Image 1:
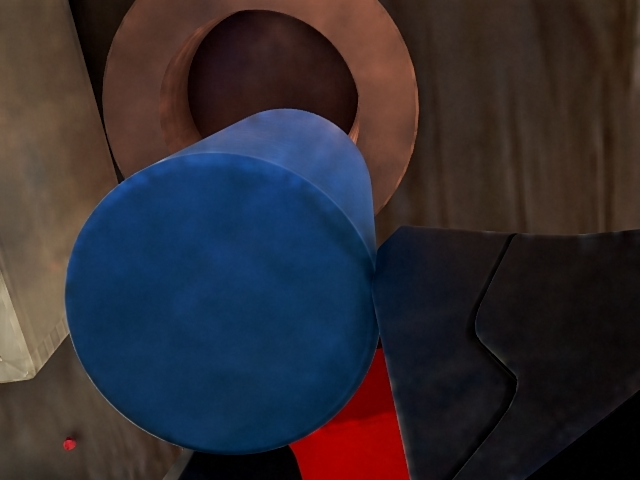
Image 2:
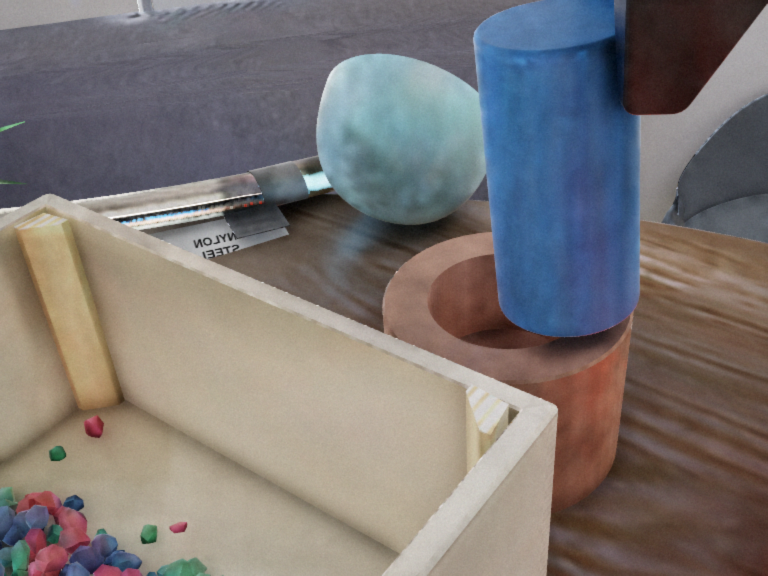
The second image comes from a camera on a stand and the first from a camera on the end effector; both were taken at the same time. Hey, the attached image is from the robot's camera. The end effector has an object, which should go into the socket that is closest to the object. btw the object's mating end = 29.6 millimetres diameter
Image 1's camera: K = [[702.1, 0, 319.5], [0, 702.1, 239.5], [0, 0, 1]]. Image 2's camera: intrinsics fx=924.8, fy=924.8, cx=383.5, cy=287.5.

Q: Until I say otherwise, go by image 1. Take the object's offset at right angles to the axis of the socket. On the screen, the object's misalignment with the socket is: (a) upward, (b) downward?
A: (b) downward

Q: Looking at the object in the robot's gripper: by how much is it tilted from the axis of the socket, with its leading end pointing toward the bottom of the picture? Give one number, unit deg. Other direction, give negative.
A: 6

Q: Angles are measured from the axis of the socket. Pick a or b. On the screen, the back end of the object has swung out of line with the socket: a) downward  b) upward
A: b

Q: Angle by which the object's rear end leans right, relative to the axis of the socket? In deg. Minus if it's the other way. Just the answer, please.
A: -1

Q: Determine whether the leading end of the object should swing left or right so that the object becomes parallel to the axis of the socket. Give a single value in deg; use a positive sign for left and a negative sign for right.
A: 1

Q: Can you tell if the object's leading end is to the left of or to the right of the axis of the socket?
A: Right

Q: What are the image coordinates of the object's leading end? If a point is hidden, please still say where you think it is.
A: (286, 194)

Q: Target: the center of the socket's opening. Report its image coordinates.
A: (259, 115)

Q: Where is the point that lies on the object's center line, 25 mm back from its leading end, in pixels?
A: (267, 226)

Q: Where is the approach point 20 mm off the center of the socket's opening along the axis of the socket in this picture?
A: (242, 140)

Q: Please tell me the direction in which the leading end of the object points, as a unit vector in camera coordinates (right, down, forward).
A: [0.06, -0.24, 0.97]

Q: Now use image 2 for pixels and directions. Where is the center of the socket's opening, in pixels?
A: (505, 298)

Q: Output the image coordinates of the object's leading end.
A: (568, 297)

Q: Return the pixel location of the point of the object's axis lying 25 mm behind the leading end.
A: (562, 194)

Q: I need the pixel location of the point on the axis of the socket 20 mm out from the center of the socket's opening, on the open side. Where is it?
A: (507, 222)

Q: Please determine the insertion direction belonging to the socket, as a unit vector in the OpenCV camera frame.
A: [0.06, 0.80, 0.59]

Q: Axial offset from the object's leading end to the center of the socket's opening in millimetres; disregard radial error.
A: 3.9 mm

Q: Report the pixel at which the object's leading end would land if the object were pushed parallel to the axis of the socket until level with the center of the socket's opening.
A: (567, 311)

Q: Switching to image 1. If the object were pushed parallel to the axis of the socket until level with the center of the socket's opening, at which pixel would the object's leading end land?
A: (288, 188)
